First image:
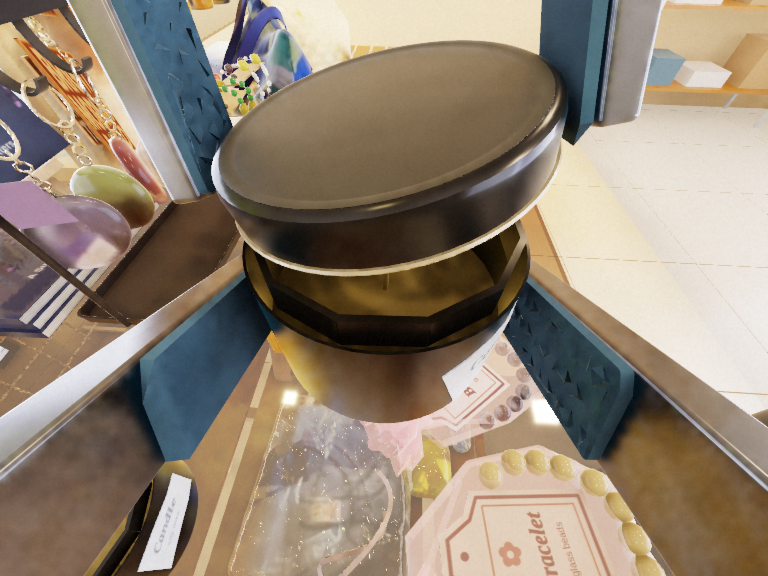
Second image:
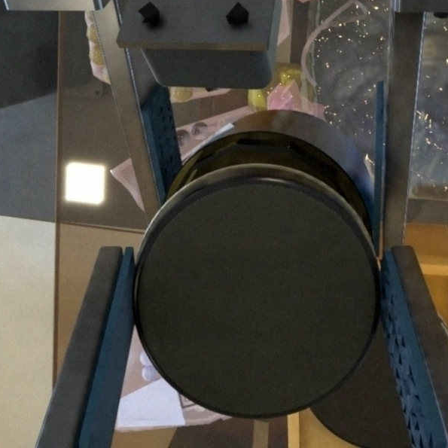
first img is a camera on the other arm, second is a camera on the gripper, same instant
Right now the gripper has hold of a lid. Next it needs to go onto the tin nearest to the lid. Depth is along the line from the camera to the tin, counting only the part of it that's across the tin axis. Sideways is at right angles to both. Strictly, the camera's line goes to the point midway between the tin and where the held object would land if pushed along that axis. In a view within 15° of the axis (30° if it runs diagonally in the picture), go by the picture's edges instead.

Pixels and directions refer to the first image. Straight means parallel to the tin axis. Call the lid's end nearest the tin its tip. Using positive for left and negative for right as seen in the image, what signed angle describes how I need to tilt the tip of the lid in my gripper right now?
12°
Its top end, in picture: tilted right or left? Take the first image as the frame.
left
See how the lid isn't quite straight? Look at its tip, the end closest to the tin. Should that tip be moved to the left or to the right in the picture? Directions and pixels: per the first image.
Left
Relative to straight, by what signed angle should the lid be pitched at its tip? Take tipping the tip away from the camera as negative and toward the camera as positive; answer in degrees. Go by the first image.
+2°
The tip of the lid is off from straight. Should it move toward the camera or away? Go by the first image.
toward
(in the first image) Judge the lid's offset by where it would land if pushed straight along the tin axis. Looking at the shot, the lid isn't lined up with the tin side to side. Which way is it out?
Left
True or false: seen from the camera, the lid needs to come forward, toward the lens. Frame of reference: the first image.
True
